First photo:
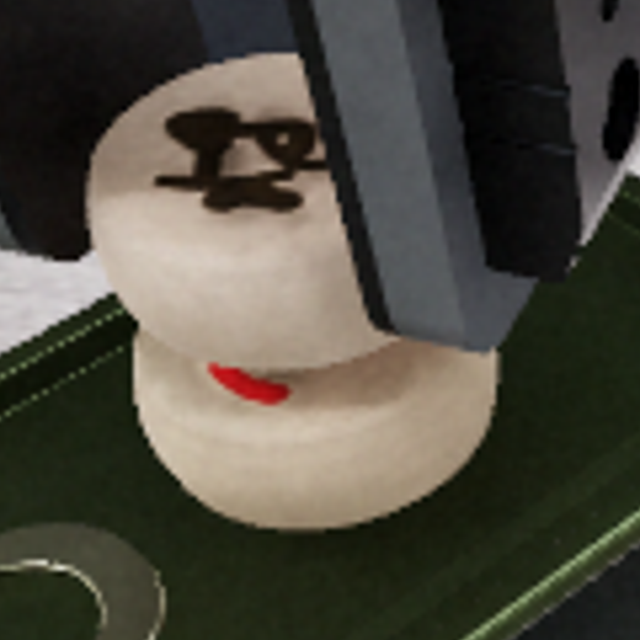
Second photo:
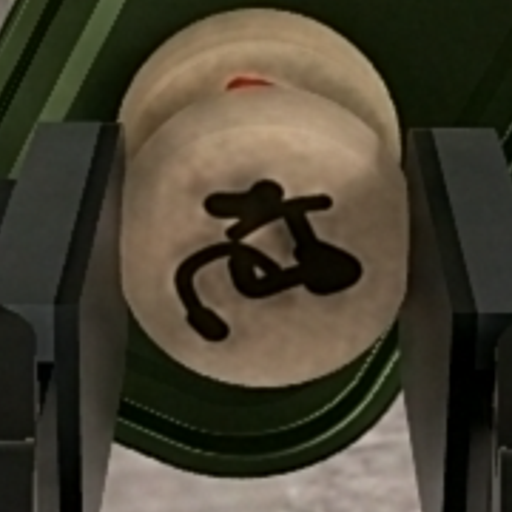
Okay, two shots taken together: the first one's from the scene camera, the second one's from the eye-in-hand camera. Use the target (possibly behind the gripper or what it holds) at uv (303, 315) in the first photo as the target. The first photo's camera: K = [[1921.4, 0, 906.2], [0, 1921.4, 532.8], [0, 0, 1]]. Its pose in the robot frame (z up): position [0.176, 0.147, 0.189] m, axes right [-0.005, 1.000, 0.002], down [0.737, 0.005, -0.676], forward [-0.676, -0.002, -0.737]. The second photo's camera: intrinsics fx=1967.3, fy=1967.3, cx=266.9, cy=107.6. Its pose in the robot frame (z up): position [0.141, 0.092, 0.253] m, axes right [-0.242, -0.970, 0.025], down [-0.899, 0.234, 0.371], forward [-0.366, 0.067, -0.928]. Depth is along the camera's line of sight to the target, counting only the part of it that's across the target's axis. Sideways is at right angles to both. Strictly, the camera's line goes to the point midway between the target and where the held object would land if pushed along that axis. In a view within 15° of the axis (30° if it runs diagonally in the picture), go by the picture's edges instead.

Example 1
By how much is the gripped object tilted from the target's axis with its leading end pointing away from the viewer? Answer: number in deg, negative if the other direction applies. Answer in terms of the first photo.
0
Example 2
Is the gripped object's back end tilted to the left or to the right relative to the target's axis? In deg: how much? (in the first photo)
2° right
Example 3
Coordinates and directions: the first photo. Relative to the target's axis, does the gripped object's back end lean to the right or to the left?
Right
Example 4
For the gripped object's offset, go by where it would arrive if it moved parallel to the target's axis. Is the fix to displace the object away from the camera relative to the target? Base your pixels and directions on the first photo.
No
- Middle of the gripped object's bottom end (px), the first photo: x=302, y=265
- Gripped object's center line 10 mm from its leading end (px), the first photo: x=271, y=145
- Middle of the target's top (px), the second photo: x=258, y=173
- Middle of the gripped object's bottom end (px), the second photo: x=264, y=209
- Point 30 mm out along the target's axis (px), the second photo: x=267, y=344
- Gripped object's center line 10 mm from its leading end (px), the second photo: x=264, y=264
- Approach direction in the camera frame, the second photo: [-0.03, -0.37, 0.93]
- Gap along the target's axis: 2.7 mm
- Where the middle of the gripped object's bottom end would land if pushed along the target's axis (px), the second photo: x=263, y=196
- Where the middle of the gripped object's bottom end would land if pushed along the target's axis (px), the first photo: x=311, y=295
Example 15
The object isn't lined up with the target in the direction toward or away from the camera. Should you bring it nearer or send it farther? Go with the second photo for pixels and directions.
Nearer
